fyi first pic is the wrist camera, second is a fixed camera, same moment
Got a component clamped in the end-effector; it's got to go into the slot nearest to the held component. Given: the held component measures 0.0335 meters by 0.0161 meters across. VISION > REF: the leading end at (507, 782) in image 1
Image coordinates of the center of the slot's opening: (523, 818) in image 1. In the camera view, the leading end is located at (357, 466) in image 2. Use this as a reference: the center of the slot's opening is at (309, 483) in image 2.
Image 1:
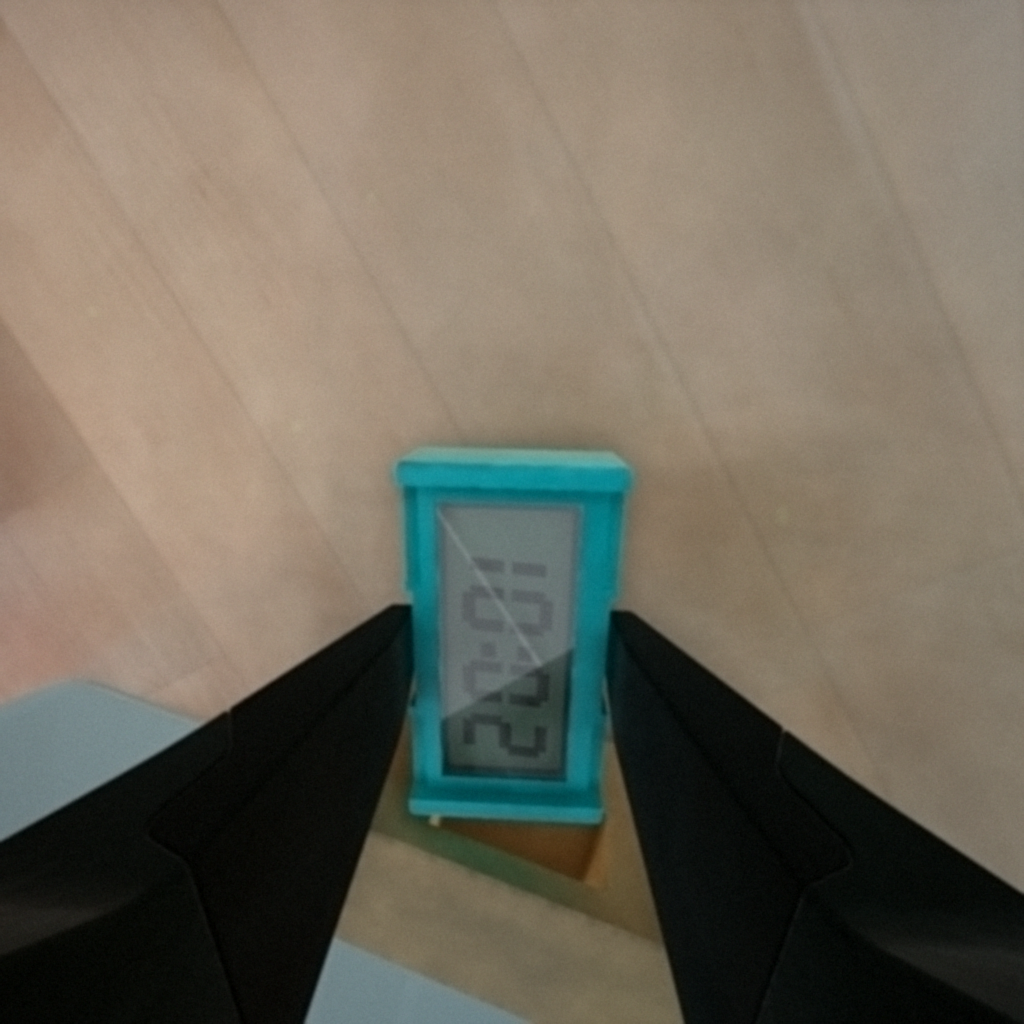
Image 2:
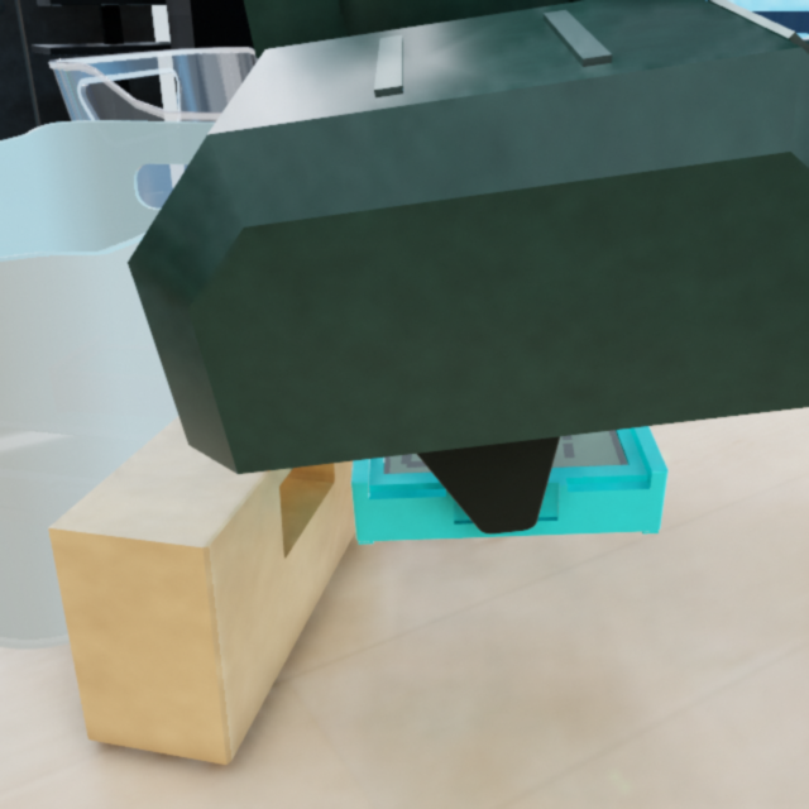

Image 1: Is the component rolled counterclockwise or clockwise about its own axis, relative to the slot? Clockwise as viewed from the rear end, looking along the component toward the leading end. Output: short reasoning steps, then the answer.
Across its leading end, its midline runs from (419, 778) to (596, 786)
Matched to the slot, that would run from (423, 767) to (596, 798)
So it's rolled about 9° counterclockwise
So: Counterclockwise
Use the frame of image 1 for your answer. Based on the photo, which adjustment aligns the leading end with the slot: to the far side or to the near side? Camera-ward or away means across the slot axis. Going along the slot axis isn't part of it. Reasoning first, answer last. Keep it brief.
Image 1: leading end at (507, 782), slot at (523, 818)
Image 2: leading end at (357, 466), slot at (309, 483)
Let g be the gap along the axis, d the offset away from image 1's camera, and s the offset to the right in image 1
s ≈ -5.0 mm
In image 1 it looks 4.2 mm out along the axis: 0.7 g + 0.72 d + 0.02 s = 4.2
In image 2 it looks -4.8 mm across the axis (down is positive): 0.9 d + 0.43 s = -4.8
Solving: g = 9.2 mm, d = -2.9 mm
So: Far side
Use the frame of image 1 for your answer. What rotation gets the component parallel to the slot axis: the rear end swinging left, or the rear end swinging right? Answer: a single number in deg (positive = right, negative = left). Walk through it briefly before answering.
Leading end at (507, 782)
50 mm back along its center line: (513, 531)
If it were straight, that would be at (581, 540)
The difference has a component of 67.0 px left
At about 6.15 px/mm, that's 67.0 / 6.15 = 10.9 mm
Its rear end leans asin(10.9 / 50) = 13° that way, so its leading end points right
So: +13
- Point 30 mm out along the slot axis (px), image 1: (565, 691)
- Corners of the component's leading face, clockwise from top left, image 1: (428, 747), (591, 754), (602, 824), (409, 815)
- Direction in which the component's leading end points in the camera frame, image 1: [-0.02, 0.96, 0.27]
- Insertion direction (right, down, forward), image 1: [-0.24, 0.93, 0.26]
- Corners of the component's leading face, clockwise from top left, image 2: (357, 395), (362, 453), (356, 546), (350, 483)
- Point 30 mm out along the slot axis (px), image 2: (446, 498)
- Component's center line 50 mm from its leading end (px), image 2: (588, 457)
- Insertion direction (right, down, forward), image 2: [-0.97, -0.08, 0.21]
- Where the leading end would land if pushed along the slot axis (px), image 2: (316, 462)
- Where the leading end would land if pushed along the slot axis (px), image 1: (496, 819)
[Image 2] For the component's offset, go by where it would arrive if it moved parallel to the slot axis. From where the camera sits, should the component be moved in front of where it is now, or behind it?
in front
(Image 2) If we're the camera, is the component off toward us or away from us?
away from us
